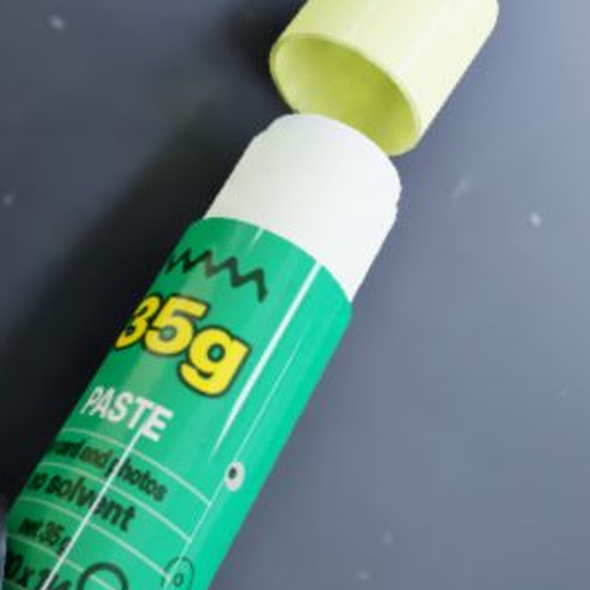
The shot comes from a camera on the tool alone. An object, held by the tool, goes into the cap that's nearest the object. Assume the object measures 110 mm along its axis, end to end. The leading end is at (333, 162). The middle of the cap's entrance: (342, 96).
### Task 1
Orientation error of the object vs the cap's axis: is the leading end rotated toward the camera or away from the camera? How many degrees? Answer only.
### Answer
away, 3 degrees
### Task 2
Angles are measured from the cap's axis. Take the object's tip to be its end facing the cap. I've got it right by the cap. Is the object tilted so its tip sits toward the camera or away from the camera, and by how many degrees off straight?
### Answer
Tip away from the camera, 3°
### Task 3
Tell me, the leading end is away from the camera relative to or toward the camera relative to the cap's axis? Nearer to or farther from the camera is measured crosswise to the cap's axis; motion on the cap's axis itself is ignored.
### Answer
toward
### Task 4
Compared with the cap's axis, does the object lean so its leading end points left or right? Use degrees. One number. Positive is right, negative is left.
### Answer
-4
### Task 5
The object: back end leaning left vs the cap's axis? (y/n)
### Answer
no
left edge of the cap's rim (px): (277, 51)
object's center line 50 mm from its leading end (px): (192, 404)
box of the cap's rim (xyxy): [275, 37, 413, 151]
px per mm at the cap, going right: 5.7
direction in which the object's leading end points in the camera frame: [0.51, -0.74, 0.44]
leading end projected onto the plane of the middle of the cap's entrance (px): (370, 109)
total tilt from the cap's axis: 5 degrees
